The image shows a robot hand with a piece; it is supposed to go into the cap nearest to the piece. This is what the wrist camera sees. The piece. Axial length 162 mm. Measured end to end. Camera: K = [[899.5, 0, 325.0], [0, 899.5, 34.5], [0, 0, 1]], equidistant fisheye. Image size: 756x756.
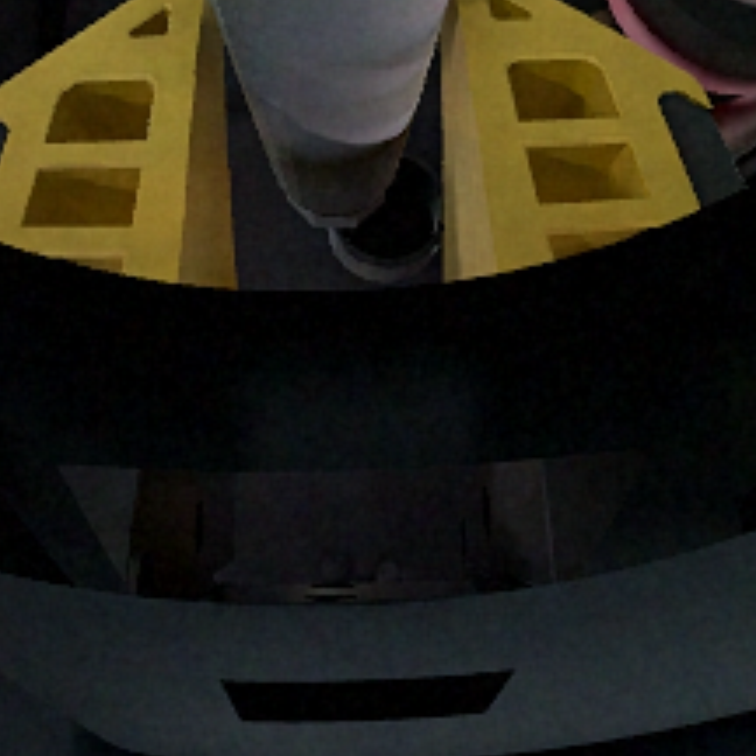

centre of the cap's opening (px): (388,206)
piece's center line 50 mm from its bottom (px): (332,90)
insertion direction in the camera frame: [0.03, 0.43, 0.90]
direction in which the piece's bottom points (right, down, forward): [0.02, 0.42, 0.91]
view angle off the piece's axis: 16°
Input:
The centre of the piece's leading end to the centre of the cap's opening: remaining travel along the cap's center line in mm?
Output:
Can't tell exactly from nearly end-on: about 0 to 20 mm. A look from the side would help.
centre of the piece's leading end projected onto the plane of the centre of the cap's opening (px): (336,191)
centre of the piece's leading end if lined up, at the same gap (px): (389,196)
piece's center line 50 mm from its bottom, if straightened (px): (330,86)
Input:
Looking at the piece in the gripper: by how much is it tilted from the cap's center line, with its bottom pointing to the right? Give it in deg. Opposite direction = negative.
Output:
0
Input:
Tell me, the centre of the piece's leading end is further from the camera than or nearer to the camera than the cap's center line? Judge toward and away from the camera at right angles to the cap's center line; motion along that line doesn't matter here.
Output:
further
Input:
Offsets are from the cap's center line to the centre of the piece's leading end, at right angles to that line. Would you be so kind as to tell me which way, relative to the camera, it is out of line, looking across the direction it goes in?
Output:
Away from the camera
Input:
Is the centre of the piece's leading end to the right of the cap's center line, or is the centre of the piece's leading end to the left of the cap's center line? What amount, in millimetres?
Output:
left, 10.8 mm
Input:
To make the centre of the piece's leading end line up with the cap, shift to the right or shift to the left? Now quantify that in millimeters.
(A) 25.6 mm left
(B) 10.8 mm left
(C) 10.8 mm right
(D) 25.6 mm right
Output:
C
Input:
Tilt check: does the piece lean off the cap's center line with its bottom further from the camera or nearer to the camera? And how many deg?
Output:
further, 1°
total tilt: 1°
